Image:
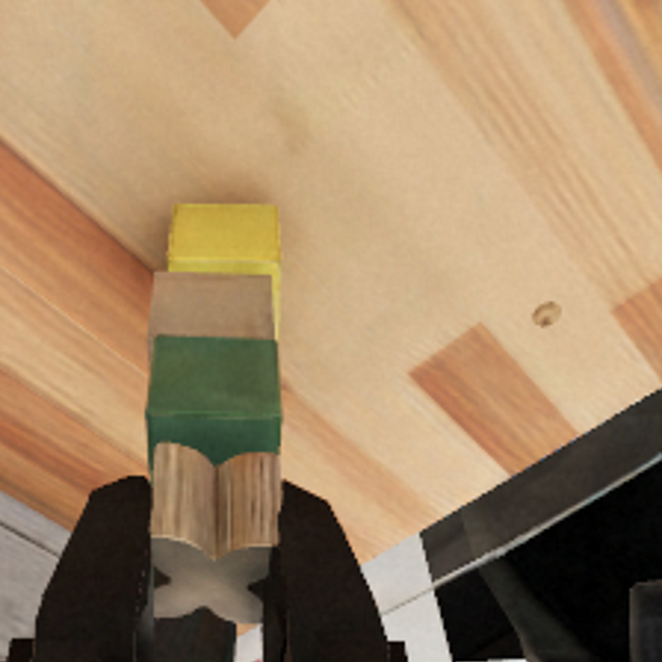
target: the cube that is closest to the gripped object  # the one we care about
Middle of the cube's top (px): (213, 466)
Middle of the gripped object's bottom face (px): (211, 490)
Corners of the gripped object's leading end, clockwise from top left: (153, 439), (281, 452), (262, 534), (147, 524)
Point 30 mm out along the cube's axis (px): (210, 571)
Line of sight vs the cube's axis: 43 deg
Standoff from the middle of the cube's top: 13.2 mm
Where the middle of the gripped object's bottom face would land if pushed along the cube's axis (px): (212, 446)
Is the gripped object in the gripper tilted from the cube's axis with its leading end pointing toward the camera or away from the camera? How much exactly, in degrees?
Toward, 1 deg
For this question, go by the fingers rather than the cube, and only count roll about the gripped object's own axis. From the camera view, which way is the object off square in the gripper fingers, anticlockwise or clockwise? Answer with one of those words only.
clockwise
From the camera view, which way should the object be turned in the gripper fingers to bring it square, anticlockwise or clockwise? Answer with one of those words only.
anticlockwise
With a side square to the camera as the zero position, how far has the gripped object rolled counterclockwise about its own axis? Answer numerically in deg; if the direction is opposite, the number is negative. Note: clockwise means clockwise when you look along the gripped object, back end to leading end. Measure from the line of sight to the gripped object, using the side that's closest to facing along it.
-5
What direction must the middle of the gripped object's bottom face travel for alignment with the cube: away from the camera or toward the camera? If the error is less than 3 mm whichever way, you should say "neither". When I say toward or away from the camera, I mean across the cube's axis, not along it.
Away
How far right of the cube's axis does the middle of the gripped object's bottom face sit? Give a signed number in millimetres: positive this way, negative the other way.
-0.3
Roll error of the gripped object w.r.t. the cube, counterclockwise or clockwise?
Clockwise
